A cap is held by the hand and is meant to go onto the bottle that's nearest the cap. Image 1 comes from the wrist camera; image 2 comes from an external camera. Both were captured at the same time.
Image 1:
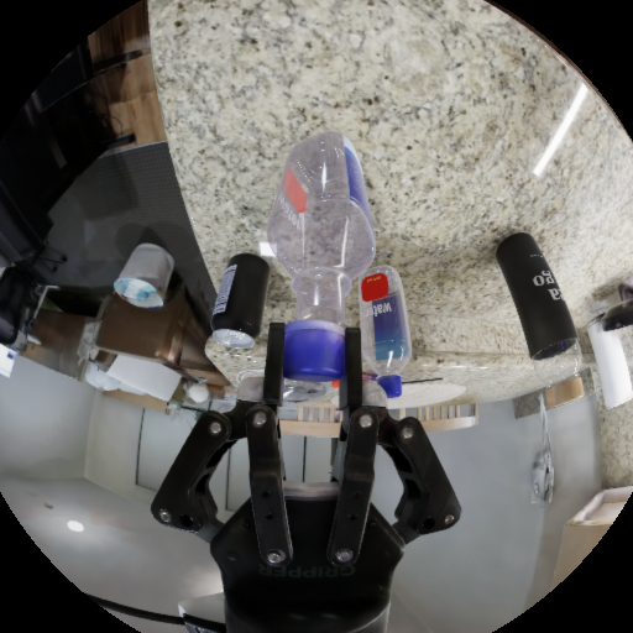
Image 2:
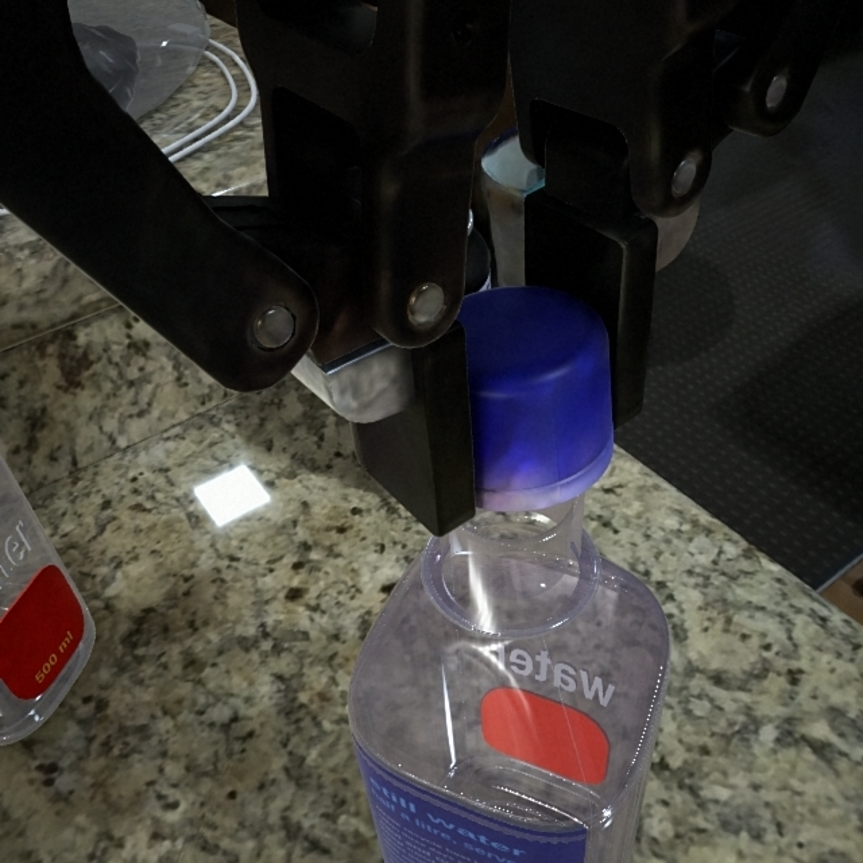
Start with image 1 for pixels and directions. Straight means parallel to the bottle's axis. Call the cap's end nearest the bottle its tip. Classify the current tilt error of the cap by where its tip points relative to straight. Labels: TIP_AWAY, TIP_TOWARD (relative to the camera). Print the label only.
TIP_TOWARD
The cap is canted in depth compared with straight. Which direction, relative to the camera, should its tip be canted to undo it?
Away from the camera
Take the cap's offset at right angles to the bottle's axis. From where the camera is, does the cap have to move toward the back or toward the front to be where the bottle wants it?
front
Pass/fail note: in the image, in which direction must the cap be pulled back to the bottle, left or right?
Right
